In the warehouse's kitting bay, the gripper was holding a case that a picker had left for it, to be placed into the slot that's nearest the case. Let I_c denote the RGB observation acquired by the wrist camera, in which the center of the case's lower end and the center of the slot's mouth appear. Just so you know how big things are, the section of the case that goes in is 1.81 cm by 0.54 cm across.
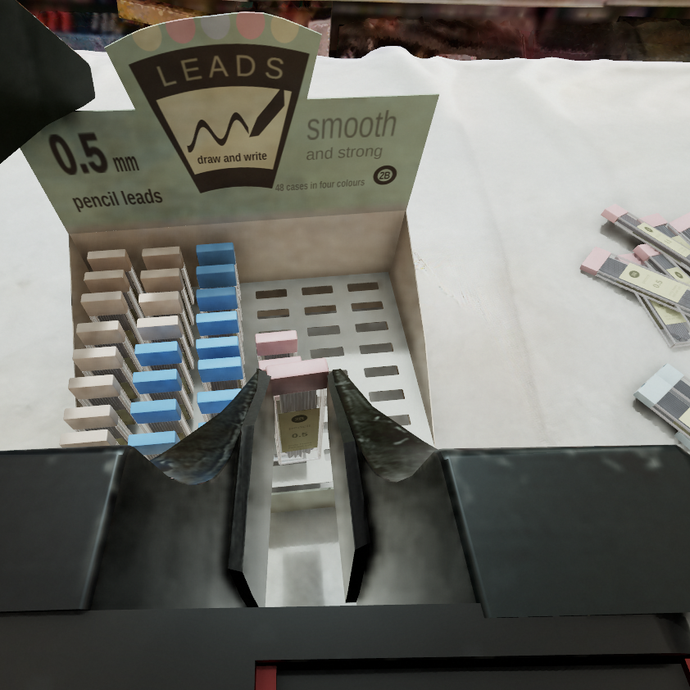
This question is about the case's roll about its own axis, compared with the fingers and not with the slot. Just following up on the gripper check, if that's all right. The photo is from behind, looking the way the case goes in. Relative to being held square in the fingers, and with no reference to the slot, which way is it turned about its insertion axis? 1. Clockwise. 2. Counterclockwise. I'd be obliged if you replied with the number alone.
2
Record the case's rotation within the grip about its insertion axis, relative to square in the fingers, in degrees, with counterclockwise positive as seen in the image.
+8°
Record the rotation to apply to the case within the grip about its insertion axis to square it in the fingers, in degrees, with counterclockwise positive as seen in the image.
-8°
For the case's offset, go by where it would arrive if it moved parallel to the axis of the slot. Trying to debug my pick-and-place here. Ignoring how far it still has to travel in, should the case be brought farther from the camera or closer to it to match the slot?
Farther
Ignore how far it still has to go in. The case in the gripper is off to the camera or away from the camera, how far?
To the camera, 6.3 mm.
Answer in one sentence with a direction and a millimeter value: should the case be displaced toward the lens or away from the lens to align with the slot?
It should be displaced 6.3 mm away from the lens.
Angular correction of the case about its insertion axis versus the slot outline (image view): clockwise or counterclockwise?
clockwise
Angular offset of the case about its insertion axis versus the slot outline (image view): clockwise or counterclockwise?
counterclockwise
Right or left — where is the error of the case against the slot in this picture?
Right
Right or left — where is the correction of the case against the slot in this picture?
Left
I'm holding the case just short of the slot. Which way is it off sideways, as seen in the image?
Right.
